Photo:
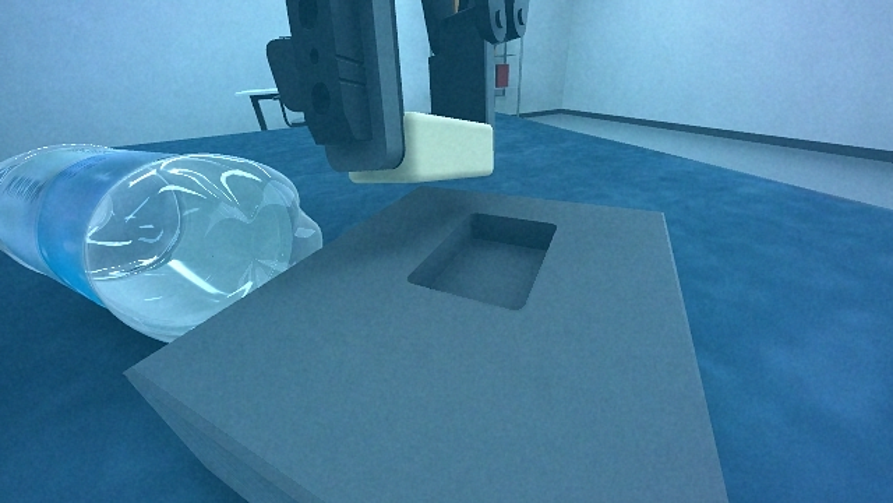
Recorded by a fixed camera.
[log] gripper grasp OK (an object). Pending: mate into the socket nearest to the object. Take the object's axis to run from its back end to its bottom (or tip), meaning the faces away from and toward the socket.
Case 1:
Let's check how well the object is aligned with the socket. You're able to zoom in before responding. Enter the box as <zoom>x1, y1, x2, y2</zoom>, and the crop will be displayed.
<zoom>310, 0, 720, 410</zoom>
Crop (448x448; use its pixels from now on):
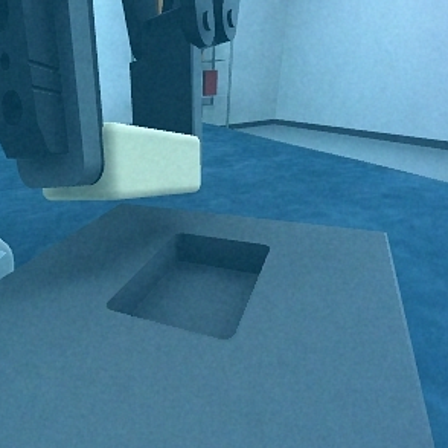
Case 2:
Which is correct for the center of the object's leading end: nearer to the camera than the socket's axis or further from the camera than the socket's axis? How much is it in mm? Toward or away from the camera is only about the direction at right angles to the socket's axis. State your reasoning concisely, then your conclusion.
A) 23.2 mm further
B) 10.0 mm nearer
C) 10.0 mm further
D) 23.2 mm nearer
Bottom at (128,196), socket at (197,272)
Gap along the axis ≈ 12.4 mm
Pushed straight in, it lands at (132,236)
Its miss has a component of 38.9 px further from the camera
Scale that way ≈ 1.68 px/mm
Offset = 38.9 / 1.68 = 23.2 mm
Final answer: A
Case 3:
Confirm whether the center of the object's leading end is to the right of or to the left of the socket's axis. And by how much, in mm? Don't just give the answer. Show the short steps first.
Bottom at (128,196), socket at (197,272)
Gap along the axis ≈ 12.4 mm
Pushed straight in, it lands at (132,236)
Its miss has a component of 62.5 px to the left
Scale that way ≈ 3.7 px/mm
Offset = 62.5 / 3.7 = 16.9 mm
Final answer: left, 16.9 mm
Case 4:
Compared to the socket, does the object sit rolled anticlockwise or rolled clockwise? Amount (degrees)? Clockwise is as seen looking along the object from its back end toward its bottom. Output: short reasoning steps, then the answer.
Across its bottom, its midline runs from (95,196) to (166,195)
Matched to the socket, that would run from (91,197) to (170,195)
So it's rolled about 9° clockwise
Final answer: clockwise, 9°
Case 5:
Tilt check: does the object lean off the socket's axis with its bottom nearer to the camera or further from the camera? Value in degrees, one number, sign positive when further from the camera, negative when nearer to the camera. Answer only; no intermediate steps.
-15
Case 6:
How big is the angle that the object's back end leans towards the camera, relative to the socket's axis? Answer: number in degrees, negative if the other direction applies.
-15
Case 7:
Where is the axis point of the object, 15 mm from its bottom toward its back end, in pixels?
(125,139)
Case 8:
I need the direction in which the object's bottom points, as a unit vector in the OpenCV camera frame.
[0.04, 0.96, 0.26]
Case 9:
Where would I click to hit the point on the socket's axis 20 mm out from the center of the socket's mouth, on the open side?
(198,190)
